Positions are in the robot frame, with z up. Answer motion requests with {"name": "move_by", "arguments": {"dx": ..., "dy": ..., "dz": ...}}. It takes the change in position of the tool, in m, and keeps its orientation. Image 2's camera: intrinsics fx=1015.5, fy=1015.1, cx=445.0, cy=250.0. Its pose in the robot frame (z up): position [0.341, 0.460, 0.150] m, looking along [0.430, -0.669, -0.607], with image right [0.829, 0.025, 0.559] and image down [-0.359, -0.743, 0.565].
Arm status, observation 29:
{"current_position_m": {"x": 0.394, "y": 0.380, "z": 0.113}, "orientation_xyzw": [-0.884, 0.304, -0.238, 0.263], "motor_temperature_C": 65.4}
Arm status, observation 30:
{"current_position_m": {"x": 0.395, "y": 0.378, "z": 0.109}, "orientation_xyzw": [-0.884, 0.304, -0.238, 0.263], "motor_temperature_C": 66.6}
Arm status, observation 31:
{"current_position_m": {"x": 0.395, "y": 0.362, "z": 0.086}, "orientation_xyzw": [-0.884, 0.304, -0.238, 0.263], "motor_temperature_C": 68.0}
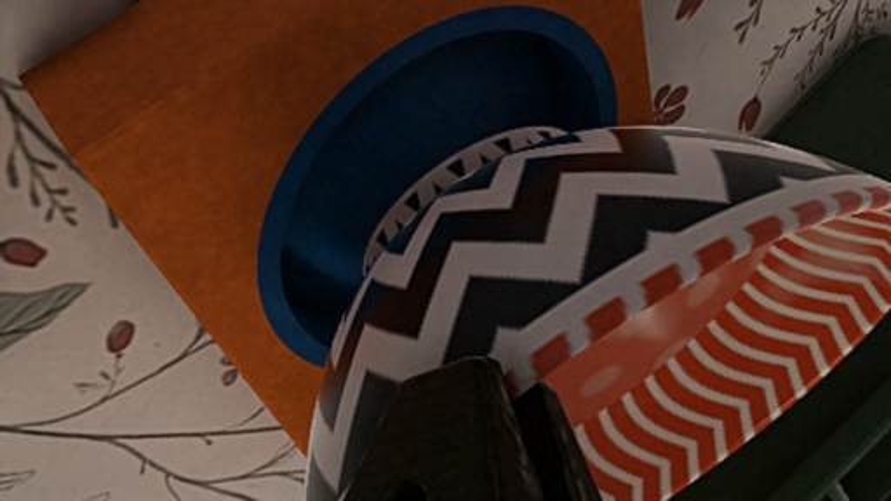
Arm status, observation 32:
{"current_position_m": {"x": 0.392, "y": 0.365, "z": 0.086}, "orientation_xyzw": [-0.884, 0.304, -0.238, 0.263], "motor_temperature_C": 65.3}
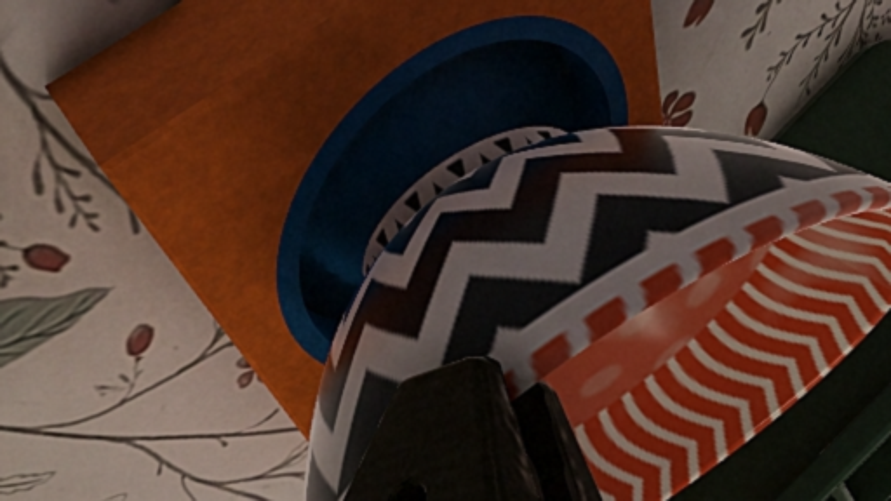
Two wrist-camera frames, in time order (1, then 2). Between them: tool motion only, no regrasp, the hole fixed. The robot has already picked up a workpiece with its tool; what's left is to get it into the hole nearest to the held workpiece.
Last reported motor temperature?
65.3 C
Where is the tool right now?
{"x": 0.392, "y": 0.365, "z": 0.086}
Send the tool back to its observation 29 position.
{"name": "move_by", "arguments": {"dx": 0.002, "dy": 0.015, "dz": 0.027}}
